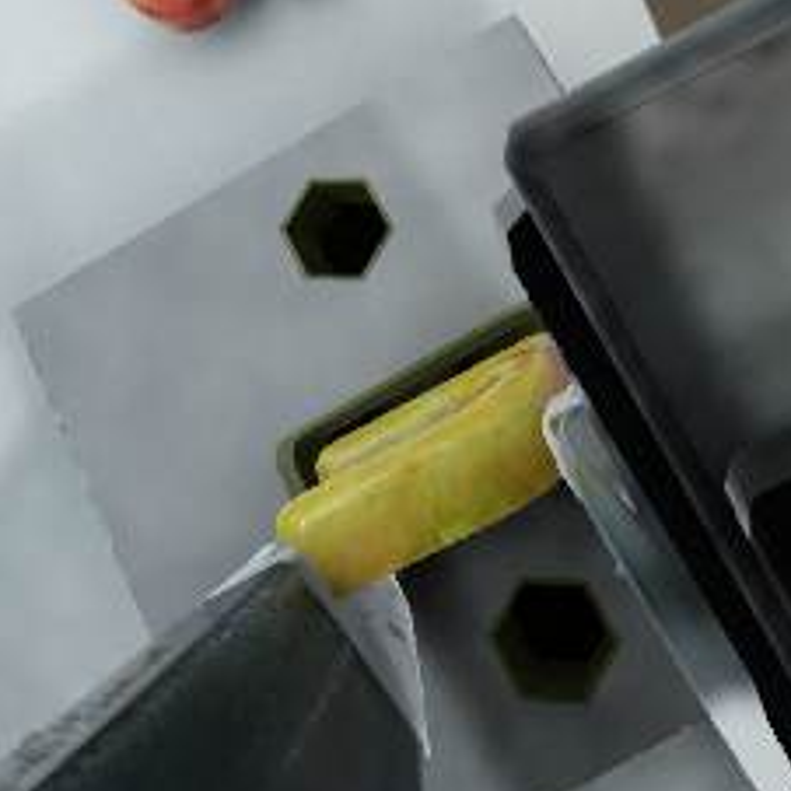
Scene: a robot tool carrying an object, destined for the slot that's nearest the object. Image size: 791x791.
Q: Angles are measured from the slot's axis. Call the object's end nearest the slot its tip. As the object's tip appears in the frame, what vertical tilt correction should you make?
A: Tip tilted down
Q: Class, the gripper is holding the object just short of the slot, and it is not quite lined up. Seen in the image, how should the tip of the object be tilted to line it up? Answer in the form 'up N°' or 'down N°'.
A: down 12.5°
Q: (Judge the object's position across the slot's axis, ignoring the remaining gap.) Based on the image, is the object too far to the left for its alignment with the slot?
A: No
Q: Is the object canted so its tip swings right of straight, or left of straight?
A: Left
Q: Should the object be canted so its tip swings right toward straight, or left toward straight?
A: Right
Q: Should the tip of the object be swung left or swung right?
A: It should be swung right.
